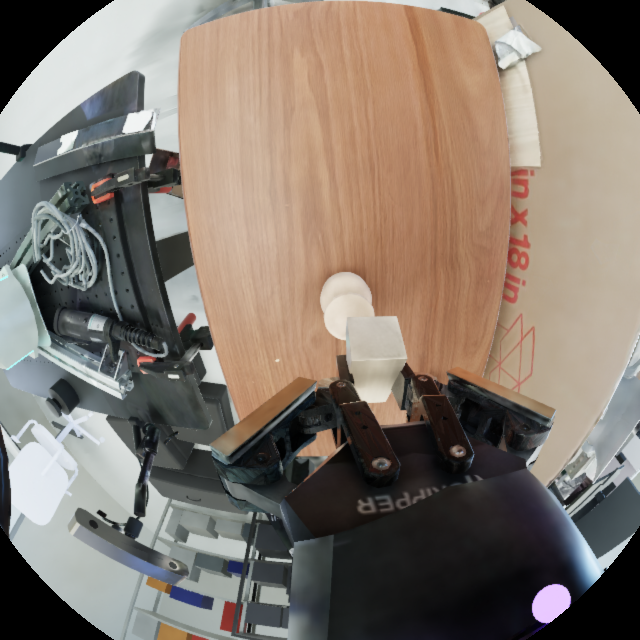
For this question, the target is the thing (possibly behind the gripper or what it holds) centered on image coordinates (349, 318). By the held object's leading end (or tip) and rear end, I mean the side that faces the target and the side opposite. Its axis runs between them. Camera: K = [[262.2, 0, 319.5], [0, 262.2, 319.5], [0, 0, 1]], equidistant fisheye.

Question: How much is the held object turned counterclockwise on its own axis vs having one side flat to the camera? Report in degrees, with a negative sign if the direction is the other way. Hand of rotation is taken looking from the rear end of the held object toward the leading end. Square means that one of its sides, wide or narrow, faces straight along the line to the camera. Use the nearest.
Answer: -11
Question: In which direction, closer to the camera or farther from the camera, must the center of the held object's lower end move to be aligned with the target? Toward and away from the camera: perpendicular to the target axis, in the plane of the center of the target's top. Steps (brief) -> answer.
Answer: Leading end at [366, 345], target at [349, 318]
Gap along the axis ≈ 40.5 mm
Pushed straight on, it lands at [359, 319]
Its miss has a component of 3.4 px farther from the camera
Scale that way ≈ 1.14 px/mm
Offset = 3.4 / 1.14 = 3.0 mm
=> Closer
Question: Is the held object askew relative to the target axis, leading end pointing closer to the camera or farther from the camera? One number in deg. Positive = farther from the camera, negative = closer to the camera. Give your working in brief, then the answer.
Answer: Leading end at [366, 345]
20 mm back along its center line: [369, 372]
If it were straight, that would be at [370, 363]
The difference has a component of 11.3 px farther from the camera
At about 1.32 px/mm, that's 11.3 / 1.32 = 8.6 mm
Its rear end leans asin(8.6 / 20) = 25° that way, so its leading end points closer to the camera
=> -25
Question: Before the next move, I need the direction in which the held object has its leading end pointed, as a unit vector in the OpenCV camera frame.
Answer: [-0.01, -0.77, 0.63]
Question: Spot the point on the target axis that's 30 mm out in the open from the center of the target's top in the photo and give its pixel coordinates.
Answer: [352, 336]
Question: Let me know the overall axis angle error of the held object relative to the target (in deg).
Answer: 26°
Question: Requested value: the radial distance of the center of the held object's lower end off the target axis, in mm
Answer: 8.2 mm
